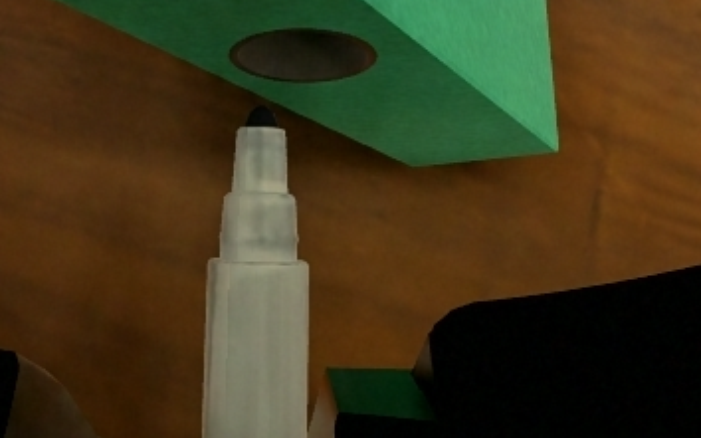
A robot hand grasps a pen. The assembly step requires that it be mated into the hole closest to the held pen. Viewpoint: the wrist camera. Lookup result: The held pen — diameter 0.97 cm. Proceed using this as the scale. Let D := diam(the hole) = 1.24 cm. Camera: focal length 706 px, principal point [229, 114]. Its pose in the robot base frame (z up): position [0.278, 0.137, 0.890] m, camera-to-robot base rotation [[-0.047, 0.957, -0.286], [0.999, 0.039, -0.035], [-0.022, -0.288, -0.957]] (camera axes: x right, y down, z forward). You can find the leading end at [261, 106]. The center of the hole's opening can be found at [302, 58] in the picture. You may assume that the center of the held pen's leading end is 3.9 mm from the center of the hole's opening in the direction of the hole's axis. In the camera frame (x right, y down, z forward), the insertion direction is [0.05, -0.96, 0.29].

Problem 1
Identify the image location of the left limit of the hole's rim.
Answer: [237, 56]
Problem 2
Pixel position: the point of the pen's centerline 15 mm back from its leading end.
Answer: [258, 260]
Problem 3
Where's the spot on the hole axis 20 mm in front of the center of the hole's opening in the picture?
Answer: [298, 270]
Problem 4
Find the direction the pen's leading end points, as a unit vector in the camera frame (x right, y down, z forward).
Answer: [0.03, -0.99, 0.15]
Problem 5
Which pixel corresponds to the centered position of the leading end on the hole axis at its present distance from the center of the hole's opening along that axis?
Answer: [301, 96]
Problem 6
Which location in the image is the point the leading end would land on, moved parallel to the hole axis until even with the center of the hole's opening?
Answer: [263, 69]
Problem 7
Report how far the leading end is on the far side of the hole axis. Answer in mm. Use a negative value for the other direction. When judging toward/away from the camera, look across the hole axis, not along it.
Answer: +3.3
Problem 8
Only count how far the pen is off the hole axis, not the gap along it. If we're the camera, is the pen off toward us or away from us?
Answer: away from us
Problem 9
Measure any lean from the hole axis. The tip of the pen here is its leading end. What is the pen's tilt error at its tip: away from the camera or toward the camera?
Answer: The tip is off by 8° toward the camera.
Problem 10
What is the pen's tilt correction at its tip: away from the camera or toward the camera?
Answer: The tip needs 8° away from the camera.
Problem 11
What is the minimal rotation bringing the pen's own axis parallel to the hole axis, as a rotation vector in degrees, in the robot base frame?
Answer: [0, -8, -1]
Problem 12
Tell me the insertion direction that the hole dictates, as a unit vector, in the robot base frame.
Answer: [-1.00, 0.00, 0.00]
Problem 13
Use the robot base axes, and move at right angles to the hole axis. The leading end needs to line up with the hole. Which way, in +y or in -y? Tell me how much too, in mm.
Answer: 3.7 mm +y
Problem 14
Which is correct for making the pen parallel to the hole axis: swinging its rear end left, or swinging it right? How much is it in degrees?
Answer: 0°
